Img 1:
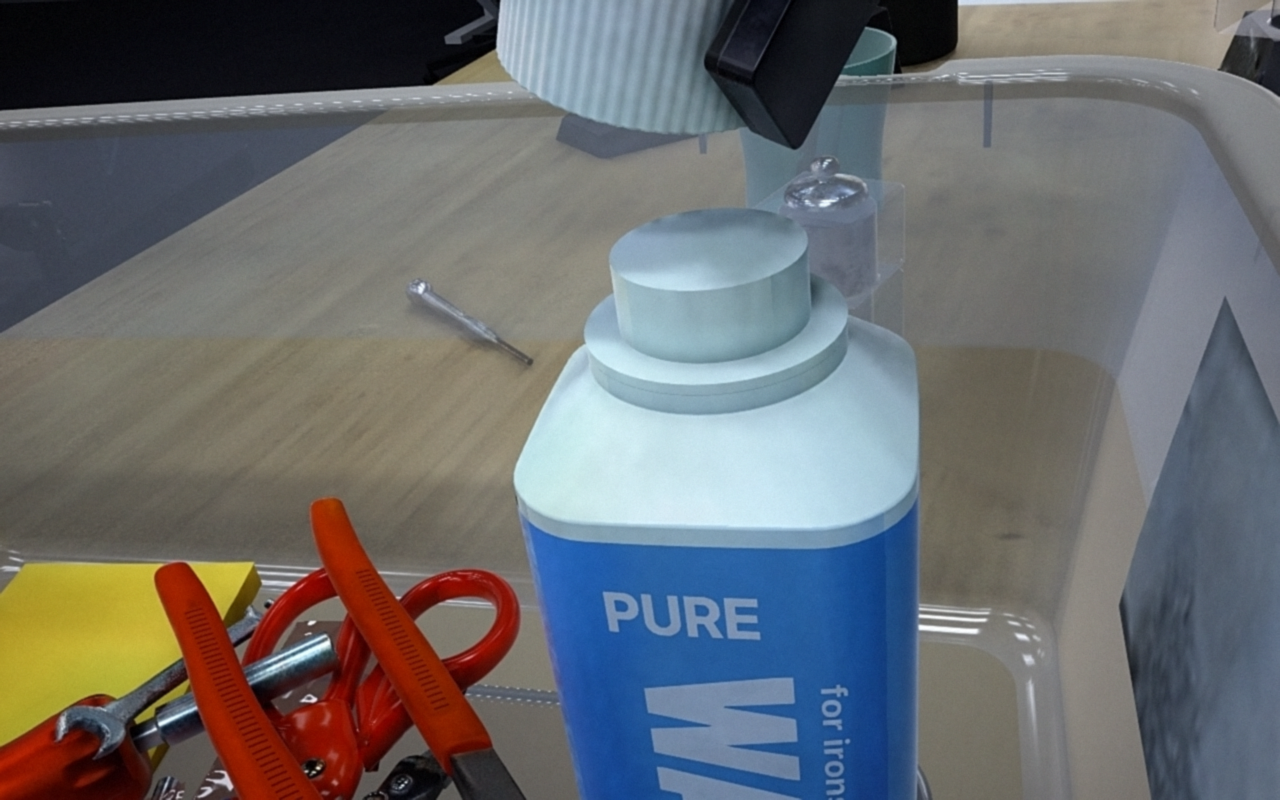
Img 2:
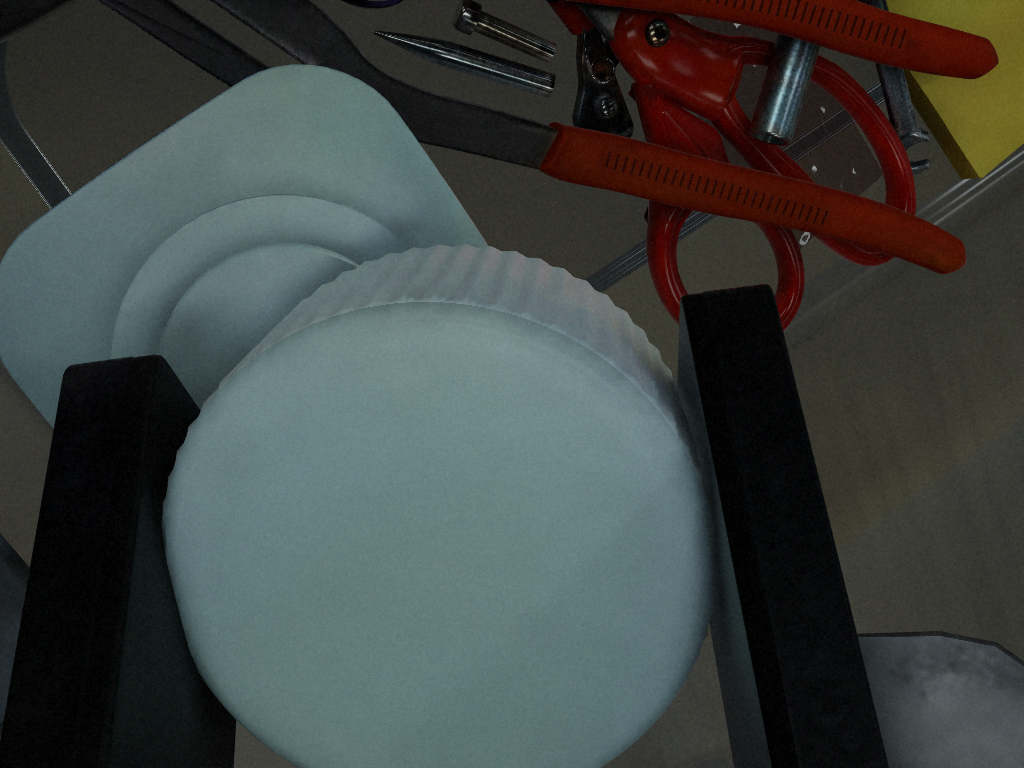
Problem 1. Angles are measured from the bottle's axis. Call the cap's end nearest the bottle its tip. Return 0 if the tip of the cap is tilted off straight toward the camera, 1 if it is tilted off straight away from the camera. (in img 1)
1

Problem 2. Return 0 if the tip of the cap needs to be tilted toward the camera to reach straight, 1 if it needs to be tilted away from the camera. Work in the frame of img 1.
0

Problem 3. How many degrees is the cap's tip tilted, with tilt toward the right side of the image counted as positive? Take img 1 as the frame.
-15°

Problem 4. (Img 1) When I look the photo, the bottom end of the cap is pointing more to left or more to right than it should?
left

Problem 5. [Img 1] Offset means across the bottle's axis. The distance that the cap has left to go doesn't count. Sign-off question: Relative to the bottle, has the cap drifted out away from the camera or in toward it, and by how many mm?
Out away from the camera, 12 mm

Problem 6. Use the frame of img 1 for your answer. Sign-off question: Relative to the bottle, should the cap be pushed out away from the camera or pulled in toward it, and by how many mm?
In toward the camera, 12 mm

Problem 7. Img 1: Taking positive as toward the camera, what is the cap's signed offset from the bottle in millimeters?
-12 mm

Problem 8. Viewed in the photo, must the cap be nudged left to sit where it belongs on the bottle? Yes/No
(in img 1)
No

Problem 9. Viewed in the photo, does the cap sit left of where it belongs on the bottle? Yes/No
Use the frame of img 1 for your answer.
Yes
